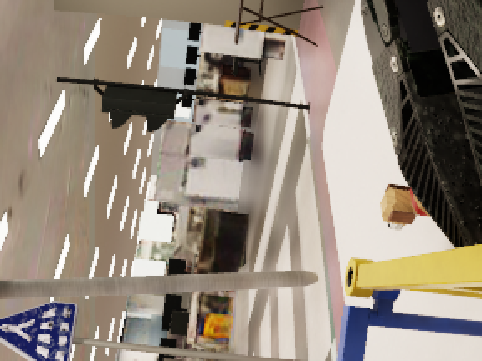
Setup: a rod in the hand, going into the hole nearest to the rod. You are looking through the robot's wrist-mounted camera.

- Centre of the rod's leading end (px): (316, 278)
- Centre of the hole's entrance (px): (349, 276)
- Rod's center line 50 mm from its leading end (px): (181, 283)
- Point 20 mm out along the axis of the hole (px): (295, 270)
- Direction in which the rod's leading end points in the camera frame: [0.97, -0.02, 0.26]
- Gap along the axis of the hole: 11.5 mm
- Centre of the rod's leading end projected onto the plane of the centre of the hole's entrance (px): (346, 281)
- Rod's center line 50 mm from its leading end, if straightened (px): (177, 261)
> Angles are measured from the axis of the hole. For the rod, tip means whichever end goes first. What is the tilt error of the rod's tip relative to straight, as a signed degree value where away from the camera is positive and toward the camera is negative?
+14.6°
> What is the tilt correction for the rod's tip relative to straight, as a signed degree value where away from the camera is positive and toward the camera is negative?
-14.6°
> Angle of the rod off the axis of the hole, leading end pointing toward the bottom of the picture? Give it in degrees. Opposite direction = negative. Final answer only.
-8.3
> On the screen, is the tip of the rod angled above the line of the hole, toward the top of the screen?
Yes
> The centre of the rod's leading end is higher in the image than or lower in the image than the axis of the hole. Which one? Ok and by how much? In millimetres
Lower, 1.9 mm
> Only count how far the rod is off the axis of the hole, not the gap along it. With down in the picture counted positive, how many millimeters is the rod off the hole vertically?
1.9 mm
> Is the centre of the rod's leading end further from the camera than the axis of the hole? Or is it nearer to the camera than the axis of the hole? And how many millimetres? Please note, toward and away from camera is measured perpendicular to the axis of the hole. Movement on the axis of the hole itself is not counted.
Unclear from this view: somewhere between 1.0 mm further and 11.0 mm further. A closer look or another angle would help.
